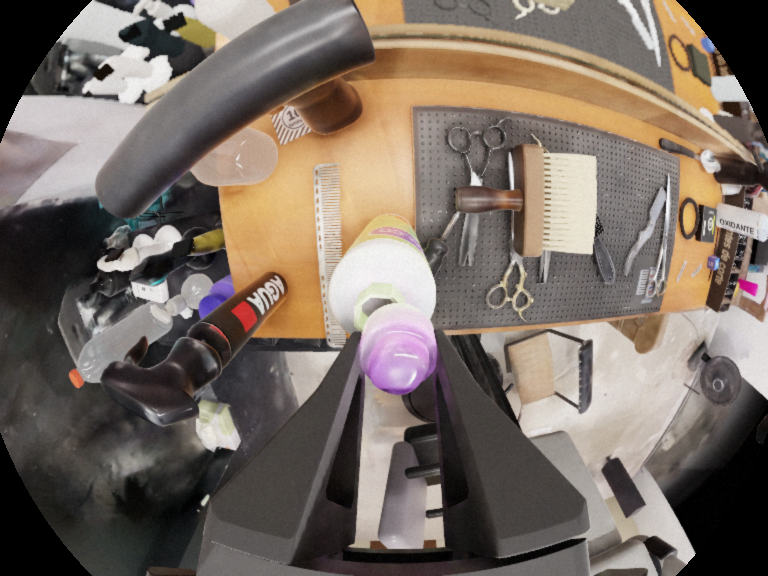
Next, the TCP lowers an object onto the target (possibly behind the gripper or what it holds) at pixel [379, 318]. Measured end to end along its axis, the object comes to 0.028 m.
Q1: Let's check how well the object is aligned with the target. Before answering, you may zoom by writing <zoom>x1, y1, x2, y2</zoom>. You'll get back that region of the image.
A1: <zoom>310, 230, 480, 400</zoom>
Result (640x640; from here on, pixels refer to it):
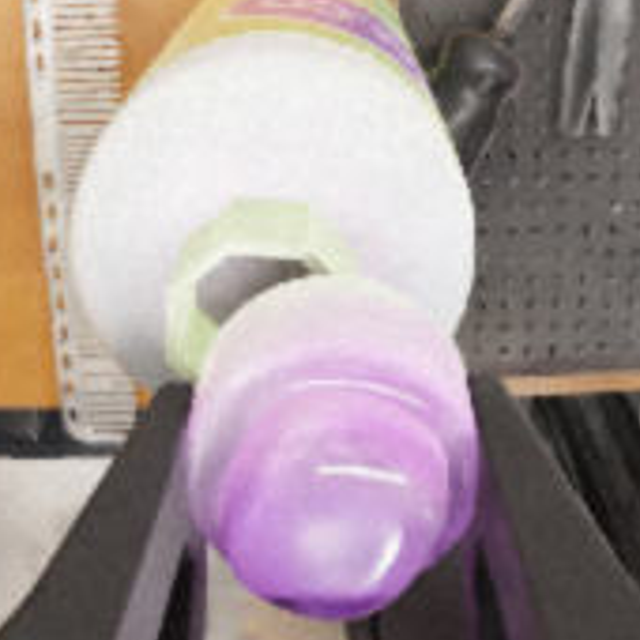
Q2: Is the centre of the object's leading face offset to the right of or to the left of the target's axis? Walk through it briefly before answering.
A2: Leading end at [333, 393], target at [260, 333]
Gap along the axis ≈ 7.2 mm
Pushed straight on, it lands at [332, 361]
Its miss has a component of 73.6 px to the right
Scale that way ≈ 9.16 px/mm
Offset = 73.6 / 9.16 = 8.0 mm
Final answer: Right
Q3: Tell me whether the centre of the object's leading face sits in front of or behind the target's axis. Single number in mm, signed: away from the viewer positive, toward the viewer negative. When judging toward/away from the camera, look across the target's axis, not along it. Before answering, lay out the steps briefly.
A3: Leading end at [333, 393], target at [260, 333]
Gap along the axis ≈ 7.2 mm
Pushed straight on, it lands at [332, 361]
Its miss has a component of 23.4 px away from the viewer
Scale that way ≈ 8.15 px/mm
Offset = 23.4 / 8.15 = 2.9 mm
Final answer: 2.9
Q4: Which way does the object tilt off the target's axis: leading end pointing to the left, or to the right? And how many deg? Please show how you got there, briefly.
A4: Leading end at [333, 393]
20 mm back along its center line: [330, 502]
If it were straight, that would be at [334, 504]
The difference has a component of 4.0 px to the left
At about 11.46 px/mm, that's 4.0 / 11.46 = 0.3 mm
Its rear end leans asin(0.3 / 20) = 1° that way, so its leading end points to the right
Final answer: 1° right
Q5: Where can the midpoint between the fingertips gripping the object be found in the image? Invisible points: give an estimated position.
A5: [331, 416]
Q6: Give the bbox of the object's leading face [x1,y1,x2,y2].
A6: [201, 270, 465, 502]
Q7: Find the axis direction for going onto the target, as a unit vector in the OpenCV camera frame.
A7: [0.04, -0.34, 0.94]
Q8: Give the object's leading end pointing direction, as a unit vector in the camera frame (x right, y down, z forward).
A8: [0.06, -0.33, 0.94]
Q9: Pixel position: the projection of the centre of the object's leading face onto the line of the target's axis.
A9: [256, 364]
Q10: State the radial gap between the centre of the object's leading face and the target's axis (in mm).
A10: 8.5
